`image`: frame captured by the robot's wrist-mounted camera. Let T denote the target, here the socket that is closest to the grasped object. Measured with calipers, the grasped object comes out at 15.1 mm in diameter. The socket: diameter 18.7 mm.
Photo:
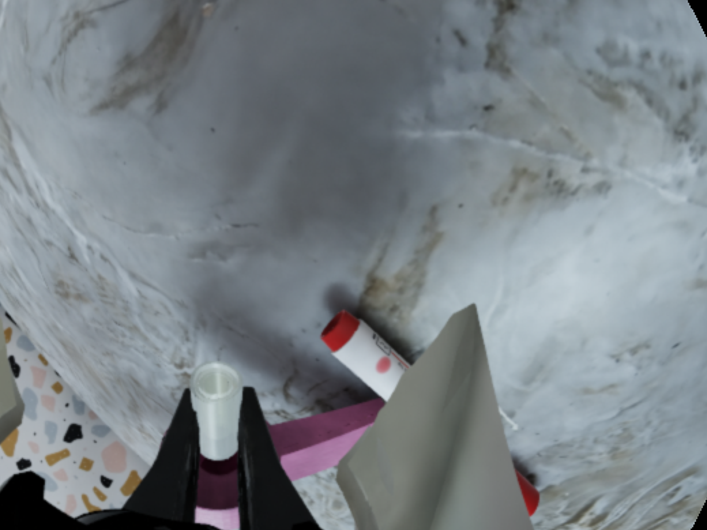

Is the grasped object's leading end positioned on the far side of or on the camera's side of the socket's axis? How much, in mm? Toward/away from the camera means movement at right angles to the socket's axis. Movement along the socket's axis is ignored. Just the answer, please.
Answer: 1.5 mm to the camera's side

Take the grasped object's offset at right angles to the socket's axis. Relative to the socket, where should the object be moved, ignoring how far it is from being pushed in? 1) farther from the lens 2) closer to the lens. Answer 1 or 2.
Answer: 1
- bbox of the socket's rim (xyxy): [195, 431, 243, 474]
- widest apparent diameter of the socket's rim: 49 px
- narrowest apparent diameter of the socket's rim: 43 px
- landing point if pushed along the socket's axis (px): [219, 456]
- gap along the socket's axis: 15.1 mm
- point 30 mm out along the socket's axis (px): [216, 419]

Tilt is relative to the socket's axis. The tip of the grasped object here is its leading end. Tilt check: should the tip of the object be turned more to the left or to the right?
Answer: right

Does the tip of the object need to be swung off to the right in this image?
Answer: Yes.

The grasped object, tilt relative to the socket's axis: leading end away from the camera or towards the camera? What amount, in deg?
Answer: 5° towards
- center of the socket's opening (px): [219, 452]
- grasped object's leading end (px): [218, 441]
